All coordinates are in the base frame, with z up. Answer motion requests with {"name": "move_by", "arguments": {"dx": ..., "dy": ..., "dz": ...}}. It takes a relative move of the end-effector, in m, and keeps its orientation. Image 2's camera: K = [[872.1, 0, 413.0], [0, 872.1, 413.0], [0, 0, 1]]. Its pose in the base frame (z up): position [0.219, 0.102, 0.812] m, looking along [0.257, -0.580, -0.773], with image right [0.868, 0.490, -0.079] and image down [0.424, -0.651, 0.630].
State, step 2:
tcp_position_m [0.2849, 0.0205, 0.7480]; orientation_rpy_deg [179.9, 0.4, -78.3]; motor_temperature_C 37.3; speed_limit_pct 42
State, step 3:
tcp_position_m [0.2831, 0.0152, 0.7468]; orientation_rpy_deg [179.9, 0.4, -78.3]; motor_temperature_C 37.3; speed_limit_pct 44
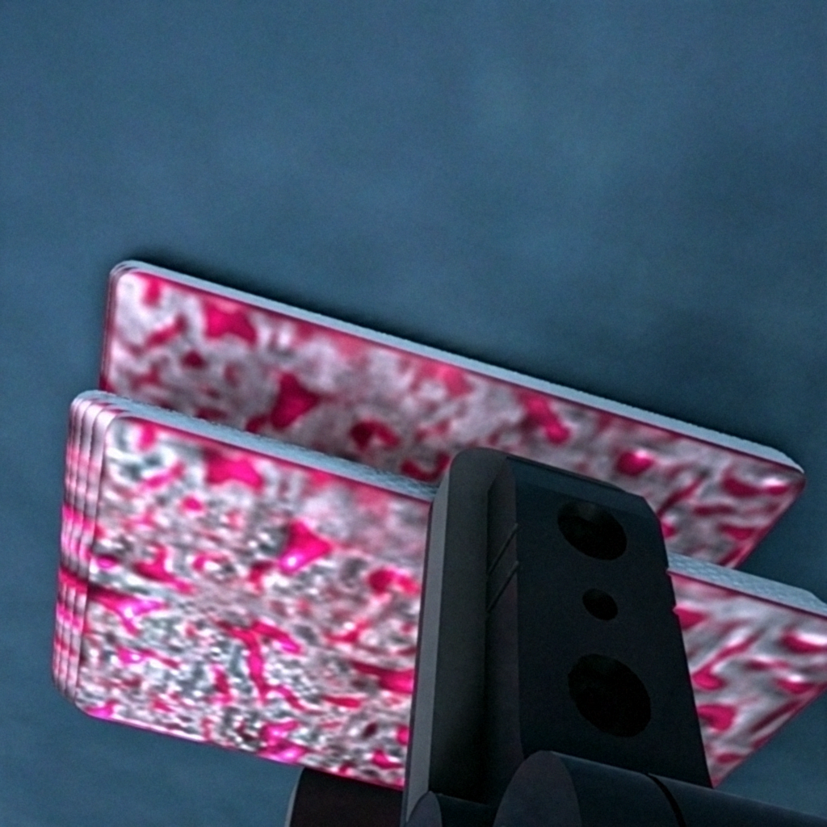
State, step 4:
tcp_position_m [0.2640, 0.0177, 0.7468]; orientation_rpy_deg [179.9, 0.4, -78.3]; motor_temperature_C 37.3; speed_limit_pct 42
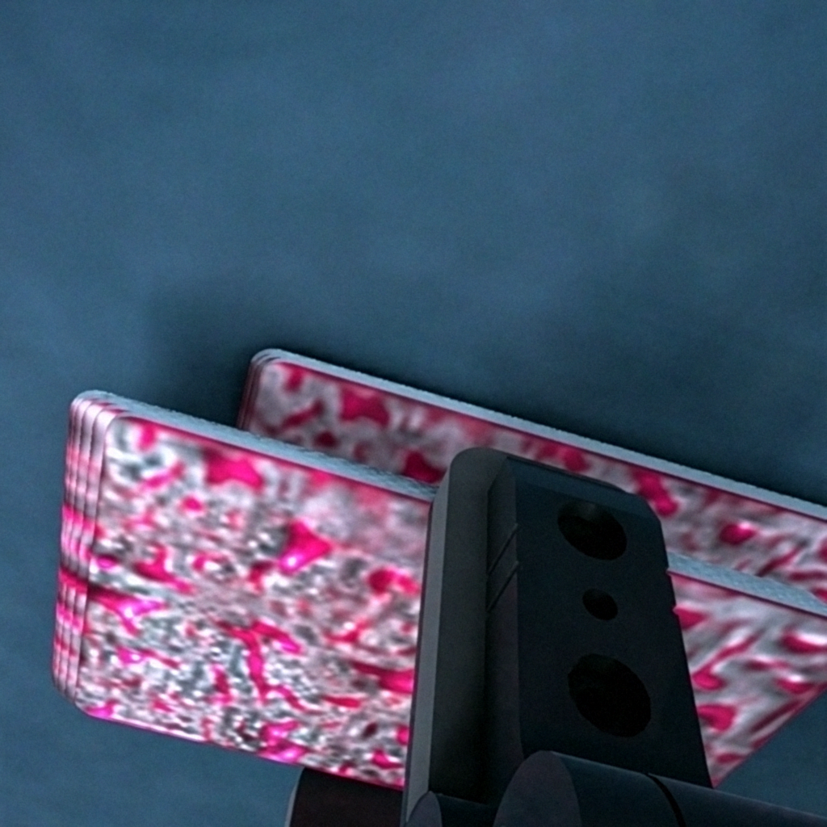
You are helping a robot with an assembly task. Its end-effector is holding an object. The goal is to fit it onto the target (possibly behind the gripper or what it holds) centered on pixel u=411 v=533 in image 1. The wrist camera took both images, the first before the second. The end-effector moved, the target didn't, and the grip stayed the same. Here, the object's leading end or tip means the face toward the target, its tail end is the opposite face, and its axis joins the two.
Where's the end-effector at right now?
[0.2640, 0.0177, 0.7468]
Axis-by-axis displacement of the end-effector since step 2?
[-0.0209, -0.0028, -0.0012]
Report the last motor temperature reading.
37.3 C
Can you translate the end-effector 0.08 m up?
{"name": "move_by", "arguments": {"dx": 0.0000, "dy": 0.0000, "dz": 0.0800}}
